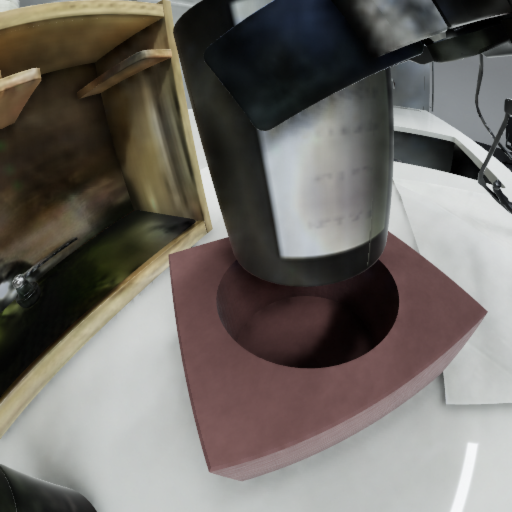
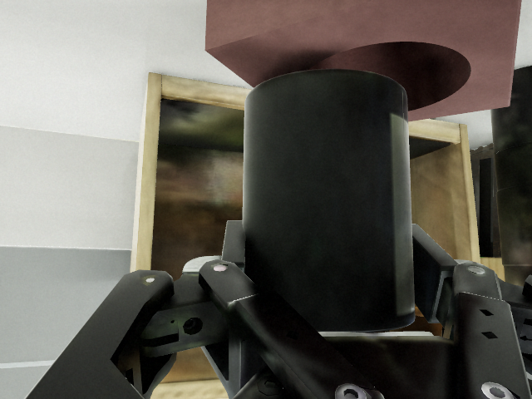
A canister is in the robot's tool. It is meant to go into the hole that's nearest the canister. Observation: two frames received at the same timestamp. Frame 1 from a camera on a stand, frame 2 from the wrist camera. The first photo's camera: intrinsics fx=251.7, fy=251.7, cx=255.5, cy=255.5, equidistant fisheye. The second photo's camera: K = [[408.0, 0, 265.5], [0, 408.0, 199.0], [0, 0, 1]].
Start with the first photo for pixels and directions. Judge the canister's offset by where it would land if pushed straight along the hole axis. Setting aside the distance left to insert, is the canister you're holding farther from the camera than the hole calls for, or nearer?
Farther
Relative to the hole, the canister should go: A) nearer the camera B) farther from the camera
A
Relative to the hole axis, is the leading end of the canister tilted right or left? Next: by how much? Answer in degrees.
right, 4°
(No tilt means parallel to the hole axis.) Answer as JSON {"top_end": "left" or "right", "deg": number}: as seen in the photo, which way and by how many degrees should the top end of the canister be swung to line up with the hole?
{"top_end": "right", "deg": 4}
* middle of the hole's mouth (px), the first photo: (308, 285)
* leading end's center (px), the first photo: (309, 236)
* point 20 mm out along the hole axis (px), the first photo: (309, 236)
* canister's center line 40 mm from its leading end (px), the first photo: (298, 138)
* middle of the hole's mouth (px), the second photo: (380, 86)
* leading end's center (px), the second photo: (323, 98)
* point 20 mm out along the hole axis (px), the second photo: (382, 134)
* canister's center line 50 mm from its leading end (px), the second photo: (324, 225)
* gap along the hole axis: 6 mm
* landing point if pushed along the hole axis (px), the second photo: (323, 85)
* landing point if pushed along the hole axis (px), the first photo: (309, 247)
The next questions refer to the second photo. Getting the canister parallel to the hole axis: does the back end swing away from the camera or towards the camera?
towards
